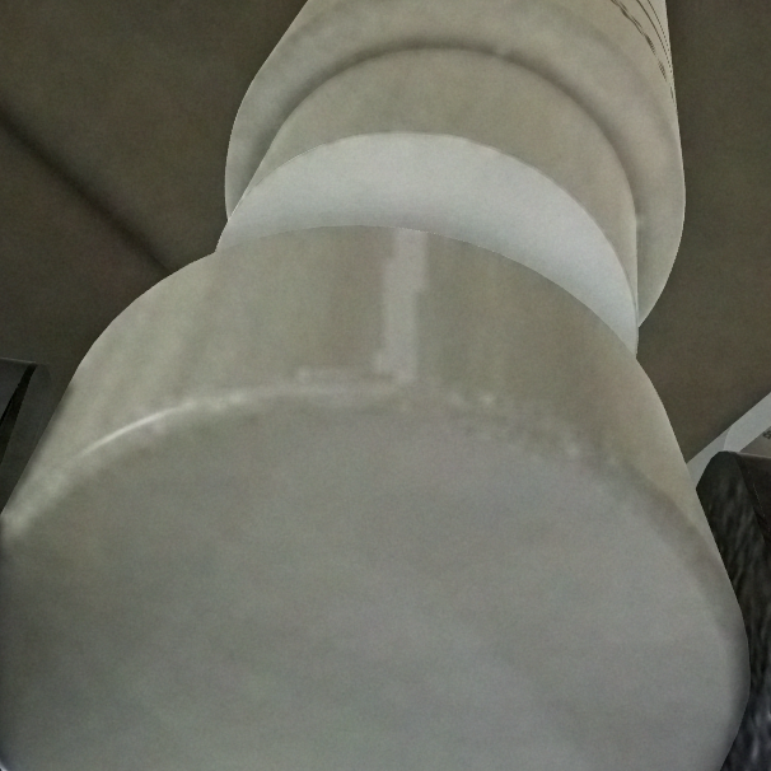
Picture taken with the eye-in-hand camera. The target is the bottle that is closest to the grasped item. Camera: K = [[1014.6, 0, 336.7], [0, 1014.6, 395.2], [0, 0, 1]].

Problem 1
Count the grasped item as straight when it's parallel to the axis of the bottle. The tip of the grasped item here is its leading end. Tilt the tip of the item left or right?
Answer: Right
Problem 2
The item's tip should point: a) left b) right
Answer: b
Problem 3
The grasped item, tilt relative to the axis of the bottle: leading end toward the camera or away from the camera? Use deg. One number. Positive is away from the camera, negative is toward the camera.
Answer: 8.5
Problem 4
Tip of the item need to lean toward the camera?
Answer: Yes
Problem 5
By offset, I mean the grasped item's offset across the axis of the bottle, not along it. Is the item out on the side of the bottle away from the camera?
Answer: No
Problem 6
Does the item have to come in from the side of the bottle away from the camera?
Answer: No
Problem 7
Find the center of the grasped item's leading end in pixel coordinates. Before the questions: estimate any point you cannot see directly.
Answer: [362, 521]
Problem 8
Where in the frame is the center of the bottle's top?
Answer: [416, 338]
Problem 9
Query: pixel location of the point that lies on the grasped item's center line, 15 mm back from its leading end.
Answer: [353, 679]
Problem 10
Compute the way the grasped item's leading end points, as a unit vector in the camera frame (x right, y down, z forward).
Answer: [0.05, -0.53, 0.85]
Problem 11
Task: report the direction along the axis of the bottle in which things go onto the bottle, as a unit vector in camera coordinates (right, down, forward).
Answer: [0.21, -0.62, 0.76]
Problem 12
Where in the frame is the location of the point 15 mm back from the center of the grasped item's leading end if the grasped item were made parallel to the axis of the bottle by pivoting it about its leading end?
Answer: [316, 694]
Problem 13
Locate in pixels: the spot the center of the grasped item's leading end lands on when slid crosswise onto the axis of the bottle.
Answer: [363, 545]
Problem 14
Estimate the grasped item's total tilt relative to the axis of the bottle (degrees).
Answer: 11.3°
